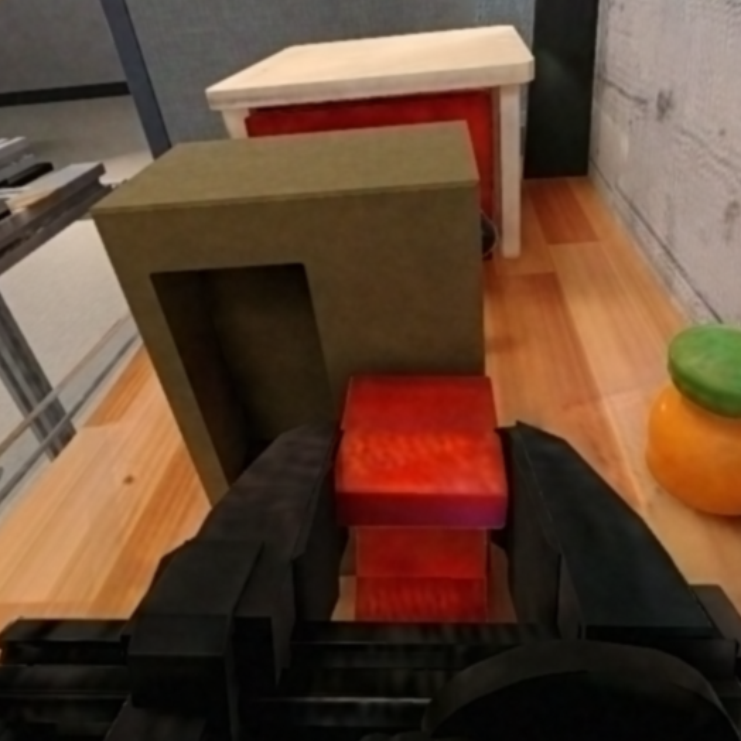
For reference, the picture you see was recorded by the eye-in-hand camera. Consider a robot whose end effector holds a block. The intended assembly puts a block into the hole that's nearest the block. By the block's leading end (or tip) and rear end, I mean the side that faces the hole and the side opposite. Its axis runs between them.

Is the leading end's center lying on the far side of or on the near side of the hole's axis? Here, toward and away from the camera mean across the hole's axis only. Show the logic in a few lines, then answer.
Leading end at (421, 475), hole at (262, 394)
Gap along the axis ≈ 1.1 mm
Pushed straight in, it lands at (421, 471)
Its miss has a component of 51.7 px to the far side
Scale that way ≈ 3.25 px/mm
Offset = 51.7 / 3.25 = 15.9 mm
Answer: Far side
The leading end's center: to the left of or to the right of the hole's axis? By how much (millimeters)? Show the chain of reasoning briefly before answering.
Leading end at (421, 475), hole at (262, 394)
Gap along the axis ≈ 1.1 mm
Pushed straight in, it lands at (421, 471)
Its miss has a component of 169.5 px right
Scale that way ≈ 4.5 px/mm
Offset = 169.5 / 4.5 = 37.7 mm
Answer: 37.7 mm right
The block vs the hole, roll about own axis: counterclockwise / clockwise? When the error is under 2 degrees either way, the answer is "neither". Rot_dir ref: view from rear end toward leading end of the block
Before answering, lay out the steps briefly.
Across its leading end, its midline runs from (359, 474) to (483, 475)
Matched to the hole, that would run from (360, 477) to (483, 472)
So it's rolled about 4° clockwise
Answer: Clockwise
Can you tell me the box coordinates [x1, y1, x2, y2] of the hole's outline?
[148, 262, 352, 494]
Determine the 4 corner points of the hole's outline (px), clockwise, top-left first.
(148, 272), (303, 262), (352, 489), (231, 494)
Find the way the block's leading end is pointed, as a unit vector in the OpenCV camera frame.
[0.02, -0.52, 0.86]
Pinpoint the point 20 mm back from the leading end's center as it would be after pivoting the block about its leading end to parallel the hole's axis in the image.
(420, 554)
